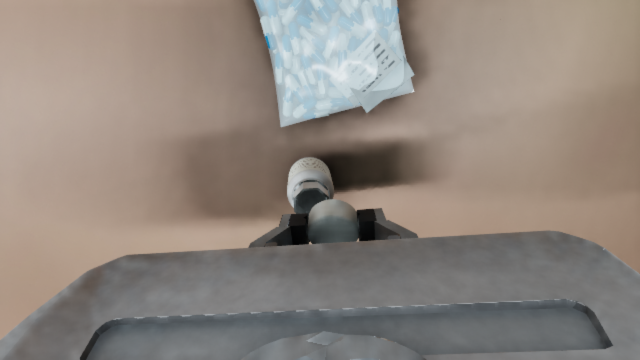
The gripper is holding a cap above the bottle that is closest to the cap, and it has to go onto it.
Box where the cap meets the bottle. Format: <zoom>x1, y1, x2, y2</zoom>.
<zoom>260, 140, 380, 260</zoom>
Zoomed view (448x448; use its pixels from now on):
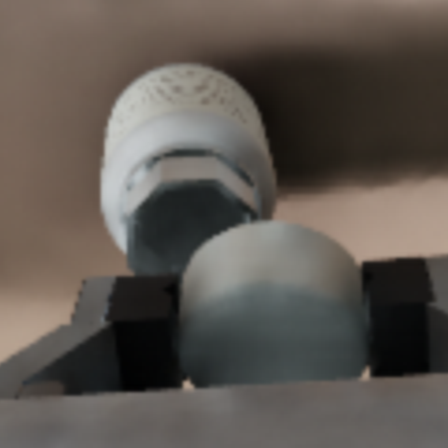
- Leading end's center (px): (273, 291)
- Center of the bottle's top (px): (192, 240)
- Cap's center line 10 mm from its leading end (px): (272, 335)
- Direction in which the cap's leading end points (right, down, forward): [0.05, -0.58, 0.81]
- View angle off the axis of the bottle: 26 degrees
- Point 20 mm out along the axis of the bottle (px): (196, 297)
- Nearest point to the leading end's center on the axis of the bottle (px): (194, 276)
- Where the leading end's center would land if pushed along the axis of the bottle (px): (265, 254)
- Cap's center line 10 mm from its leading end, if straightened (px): (279, 322)
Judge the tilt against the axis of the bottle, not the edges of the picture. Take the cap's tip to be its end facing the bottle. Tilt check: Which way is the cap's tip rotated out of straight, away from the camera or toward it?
The tip is rotated 14° toward the camera.
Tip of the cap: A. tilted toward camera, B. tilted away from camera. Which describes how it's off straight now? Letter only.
A
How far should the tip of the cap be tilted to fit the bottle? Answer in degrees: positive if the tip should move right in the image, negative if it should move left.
-8°
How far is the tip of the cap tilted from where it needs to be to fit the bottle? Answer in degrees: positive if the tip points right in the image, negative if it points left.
+8°
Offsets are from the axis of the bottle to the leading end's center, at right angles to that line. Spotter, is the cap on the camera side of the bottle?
No
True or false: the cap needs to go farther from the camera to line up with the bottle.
False
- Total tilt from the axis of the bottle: 16 degrees
